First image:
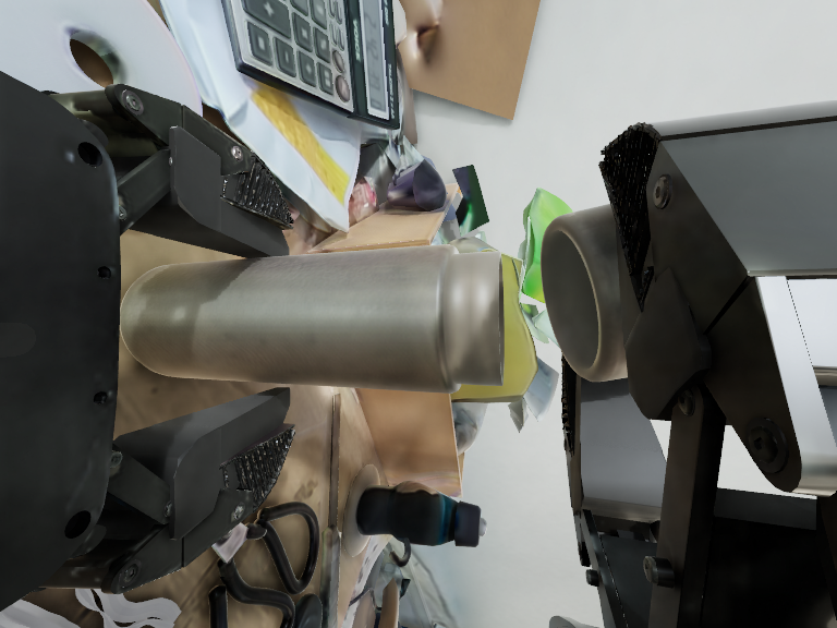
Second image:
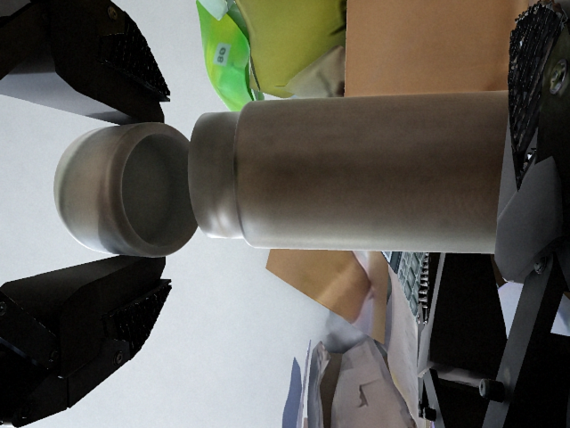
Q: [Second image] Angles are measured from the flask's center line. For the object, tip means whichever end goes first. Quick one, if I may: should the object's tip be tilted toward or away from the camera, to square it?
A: Away

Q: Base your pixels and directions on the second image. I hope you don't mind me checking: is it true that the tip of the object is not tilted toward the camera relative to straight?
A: No

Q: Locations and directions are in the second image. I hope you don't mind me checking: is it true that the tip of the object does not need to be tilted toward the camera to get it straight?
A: Yes

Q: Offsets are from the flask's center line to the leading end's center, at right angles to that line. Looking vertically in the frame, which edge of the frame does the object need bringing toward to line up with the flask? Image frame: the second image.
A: The top edge

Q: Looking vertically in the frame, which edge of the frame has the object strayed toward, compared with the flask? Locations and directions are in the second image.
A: The bottom edge

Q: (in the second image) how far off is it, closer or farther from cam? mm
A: farther, 4.1 mm
